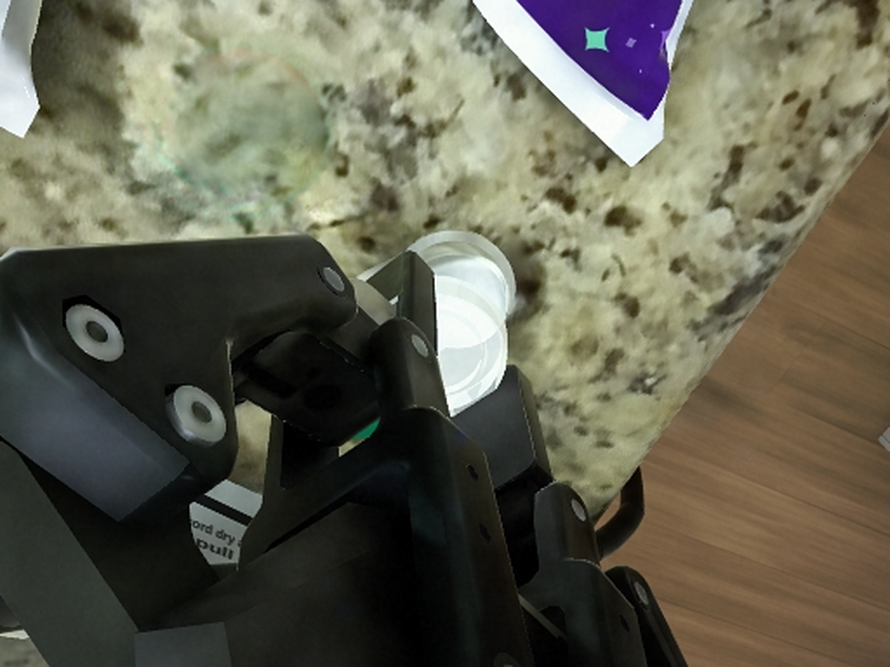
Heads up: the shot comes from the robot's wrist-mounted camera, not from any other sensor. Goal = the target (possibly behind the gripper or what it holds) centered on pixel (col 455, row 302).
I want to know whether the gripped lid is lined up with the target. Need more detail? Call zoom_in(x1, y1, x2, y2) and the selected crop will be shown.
zoom_in(240, 180, 520, 460)
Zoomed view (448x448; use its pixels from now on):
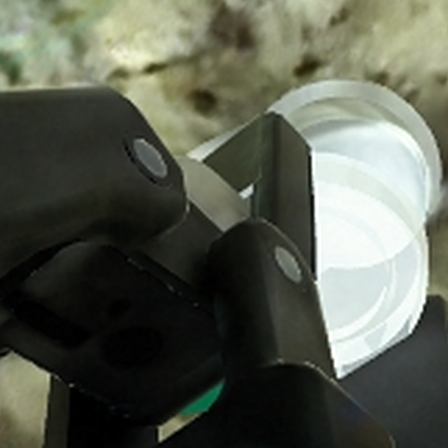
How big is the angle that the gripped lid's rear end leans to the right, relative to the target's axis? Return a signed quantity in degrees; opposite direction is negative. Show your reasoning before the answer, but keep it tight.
Leading end at (311, 256)
10 mm back along its center line: (308, 296)
If it were straight, that would be at (313, 293)
The difference has a component of 5.6 px to the left
At about 7.68 px/mm, that's 5.6 / 7.68 = 0.7 mm
Its rear end leans asin(0.7 / 10) = 4° that way, so its leading end points to the right
=> -4
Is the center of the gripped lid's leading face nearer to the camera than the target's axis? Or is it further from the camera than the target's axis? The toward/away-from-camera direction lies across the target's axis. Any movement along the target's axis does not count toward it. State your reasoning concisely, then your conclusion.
Leading end at (311, 256), target at (345, 195)
Gap along the axis ≈ 22.3 mm
Pushed straight on, it lands at (306, 187)
Its miss has a component of 12.6 px nearer to the camera
Scale that way ≈ 5.87 px/mm
Offset = 12.6 / 5.87 = 2.1 mm
=> nearer
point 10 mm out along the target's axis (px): (349, 225)
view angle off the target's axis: 26°
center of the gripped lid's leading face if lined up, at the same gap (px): (354, 265)
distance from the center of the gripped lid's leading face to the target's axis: 6.2 mm
